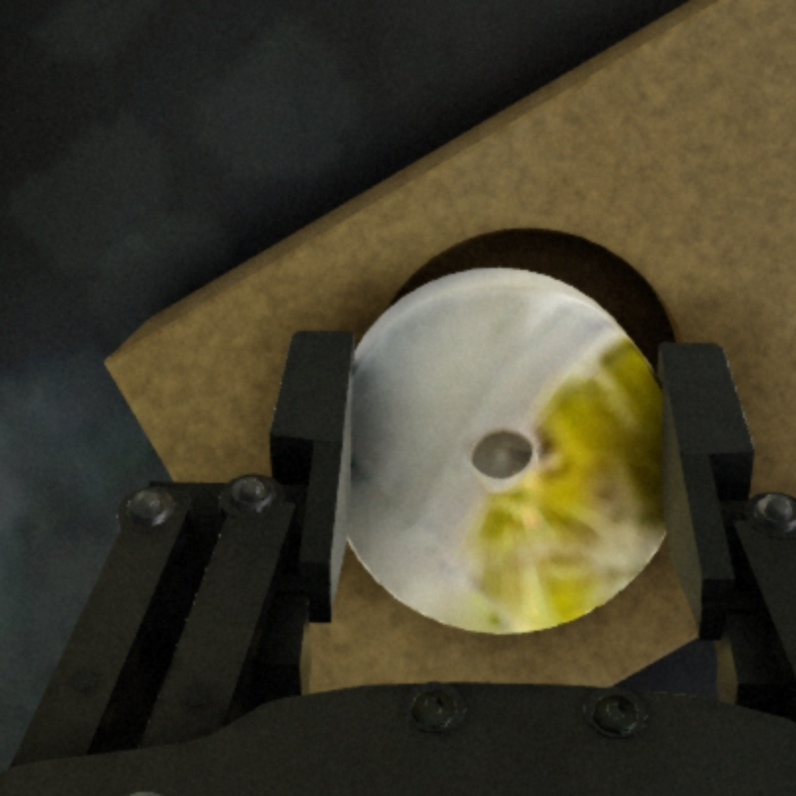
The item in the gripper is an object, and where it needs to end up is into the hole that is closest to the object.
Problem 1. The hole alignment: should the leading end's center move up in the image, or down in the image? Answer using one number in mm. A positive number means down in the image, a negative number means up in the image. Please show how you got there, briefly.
Leading end at (497, 427), hole at (528, 390)
Gap along the axis ≈ 1.1 mm
Pushed straight in, it lands at (496, 425)
Its miss has a component of 34.5 px down in the image
Scale that way ≈ 7.78 px/mm
Offset = 34.5 / 7.78 = 4.4 mm
=> -4.4
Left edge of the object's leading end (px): (336, 426)
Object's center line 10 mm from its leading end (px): (500, 446)
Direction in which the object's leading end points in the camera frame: [0.03, 0.00, 1.00]
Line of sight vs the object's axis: 13°
